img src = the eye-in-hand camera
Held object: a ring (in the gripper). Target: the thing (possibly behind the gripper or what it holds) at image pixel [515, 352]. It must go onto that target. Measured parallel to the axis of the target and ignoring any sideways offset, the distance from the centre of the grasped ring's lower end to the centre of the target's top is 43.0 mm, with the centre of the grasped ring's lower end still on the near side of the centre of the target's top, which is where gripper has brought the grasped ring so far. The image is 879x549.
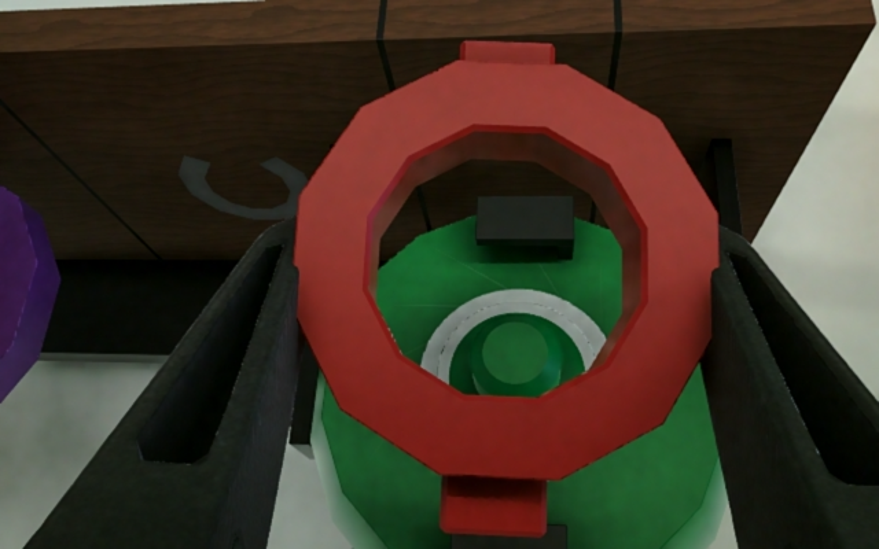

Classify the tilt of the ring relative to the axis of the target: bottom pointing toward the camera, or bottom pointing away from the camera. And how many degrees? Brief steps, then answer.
Bottom at [499, 276]
10 mm back along its center line: [503, 264]
If it were straight, that would be at [496, 249]
The difference has a component of 14.1 px toward the camera
At about 5.95 px/mm, that's 14.1 / 5.95 = 2.4 mm
Its tail end leans asin(2.4 / 10) = 14° that way, so its bottom points away from the camera
So: away, 14°

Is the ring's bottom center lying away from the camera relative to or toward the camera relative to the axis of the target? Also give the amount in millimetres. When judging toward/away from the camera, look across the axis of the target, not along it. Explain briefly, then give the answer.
Bottom at [499, 276], target at [515, 352]
Gap along the axis ≈ 43.0 mm
Pushed straight on, it lands at [507, 359]
Its miss has a component of 6.9 px toward the camera
Scale that way ≈ 4.45 px/mm
Offset = 6.9 / 4.45 = 1.6 mm
So: toward, 1.6 mm

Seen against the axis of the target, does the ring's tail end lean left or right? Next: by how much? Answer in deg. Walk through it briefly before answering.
Bottom at [499, 276]
10 mm back along its center line: [503, 264]
If it were straight, that would be at [496, 249]
The difference has a component of 6.0 px right
At about 6.64 px/mm, that's 6.0 / 6.64 = 0.9 mm
Its tail end leans asin(0.9 / 10) = 5° that way, so its bottom points left
So: right, 5°
